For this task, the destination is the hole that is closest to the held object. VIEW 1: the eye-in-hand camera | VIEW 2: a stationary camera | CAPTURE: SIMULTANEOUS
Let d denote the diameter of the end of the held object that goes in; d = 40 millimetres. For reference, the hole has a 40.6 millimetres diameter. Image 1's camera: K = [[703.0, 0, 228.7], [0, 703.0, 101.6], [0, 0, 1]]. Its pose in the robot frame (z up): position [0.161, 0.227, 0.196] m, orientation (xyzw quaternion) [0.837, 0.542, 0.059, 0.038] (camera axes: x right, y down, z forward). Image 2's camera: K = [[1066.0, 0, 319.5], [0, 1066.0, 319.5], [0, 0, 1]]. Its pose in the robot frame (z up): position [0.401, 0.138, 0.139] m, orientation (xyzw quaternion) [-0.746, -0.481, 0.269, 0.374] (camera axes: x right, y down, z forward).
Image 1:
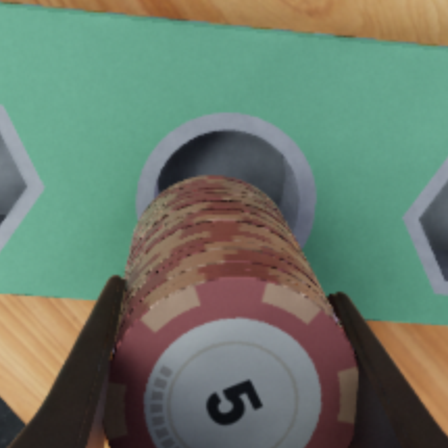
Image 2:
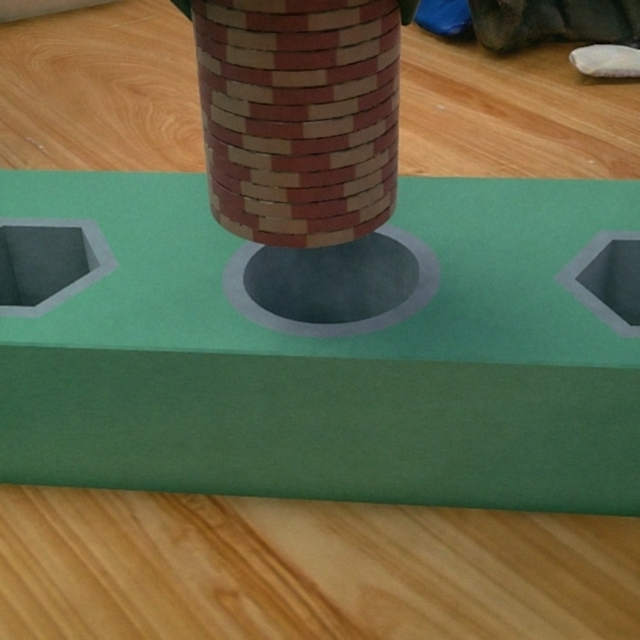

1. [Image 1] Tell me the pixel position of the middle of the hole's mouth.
(226, 203)
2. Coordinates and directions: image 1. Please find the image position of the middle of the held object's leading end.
(211, 254)
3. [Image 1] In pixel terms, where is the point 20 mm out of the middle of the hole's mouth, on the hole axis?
(231, 225)
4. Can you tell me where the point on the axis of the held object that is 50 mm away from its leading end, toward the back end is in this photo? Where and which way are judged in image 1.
(226, 351)
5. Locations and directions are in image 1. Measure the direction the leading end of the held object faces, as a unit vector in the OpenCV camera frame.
[-0.07, -0.12, 0.99]
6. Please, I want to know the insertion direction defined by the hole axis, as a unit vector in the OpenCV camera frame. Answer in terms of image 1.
[-0.06, -0.13, 0.99]
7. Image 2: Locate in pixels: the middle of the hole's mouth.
(331, 272)
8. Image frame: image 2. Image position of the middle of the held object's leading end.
(304, 200)
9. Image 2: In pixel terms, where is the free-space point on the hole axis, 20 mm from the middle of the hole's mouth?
(328, 194)
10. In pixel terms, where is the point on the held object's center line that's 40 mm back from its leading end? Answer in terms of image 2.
(297, 12)
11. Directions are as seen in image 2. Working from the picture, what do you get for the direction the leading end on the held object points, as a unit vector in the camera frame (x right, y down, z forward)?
[0.02, 0.82, 0.57]
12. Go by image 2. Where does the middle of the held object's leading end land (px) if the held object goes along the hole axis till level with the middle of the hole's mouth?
(309, 288)
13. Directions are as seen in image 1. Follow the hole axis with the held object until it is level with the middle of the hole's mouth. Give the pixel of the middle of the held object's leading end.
(208, 226)
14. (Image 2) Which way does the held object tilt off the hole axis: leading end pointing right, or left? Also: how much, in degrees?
left, 1°
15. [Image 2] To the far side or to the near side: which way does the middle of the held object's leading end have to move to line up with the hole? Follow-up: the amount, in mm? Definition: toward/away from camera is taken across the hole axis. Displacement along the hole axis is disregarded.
far side, 6 mm
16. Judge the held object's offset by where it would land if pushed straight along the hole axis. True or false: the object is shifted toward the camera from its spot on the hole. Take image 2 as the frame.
True
